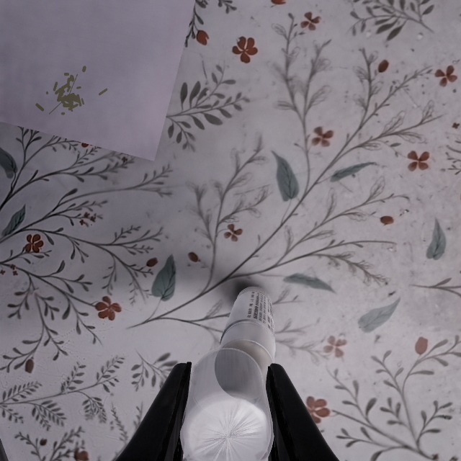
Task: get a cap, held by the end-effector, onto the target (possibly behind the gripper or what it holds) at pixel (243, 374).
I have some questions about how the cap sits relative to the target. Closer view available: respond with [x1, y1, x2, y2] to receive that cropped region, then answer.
[140, 301, 300, 461]
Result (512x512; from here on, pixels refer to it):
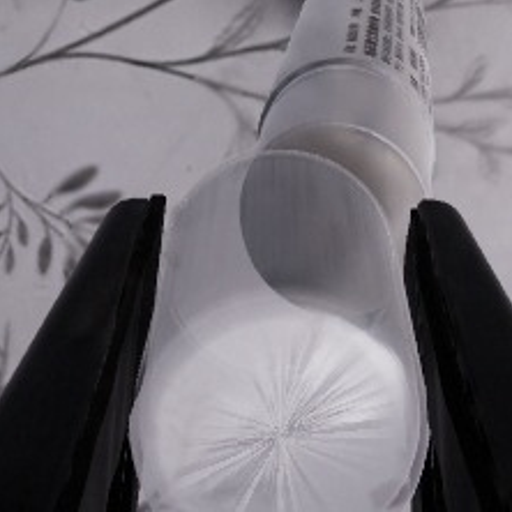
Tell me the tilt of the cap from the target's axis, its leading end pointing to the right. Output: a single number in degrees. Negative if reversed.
-8
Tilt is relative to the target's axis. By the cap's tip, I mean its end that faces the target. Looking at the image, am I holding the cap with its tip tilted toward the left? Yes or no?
Yes
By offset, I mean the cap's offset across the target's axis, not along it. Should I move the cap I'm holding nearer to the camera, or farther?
I should move it nearer.
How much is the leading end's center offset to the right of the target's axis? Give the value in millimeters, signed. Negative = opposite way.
-5
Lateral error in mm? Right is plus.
-5 mm
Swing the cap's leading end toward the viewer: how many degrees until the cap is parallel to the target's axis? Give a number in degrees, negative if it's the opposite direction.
2
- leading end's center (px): [279, 265]
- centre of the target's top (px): [332, 234]
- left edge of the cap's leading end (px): [162, 244]
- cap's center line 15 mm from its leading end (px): [279, 355]
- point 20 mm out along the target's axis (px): [315, 345]
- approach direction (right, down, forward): [0.12, -0.03, 0.99]
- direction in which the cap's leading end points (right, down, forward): [-0.02, -0.03, 1.00]
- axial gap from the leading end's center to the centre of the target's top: 7 mm
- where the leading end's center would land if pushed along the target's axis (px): [286, 233]
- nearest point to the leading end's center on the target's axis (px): [327, 266]
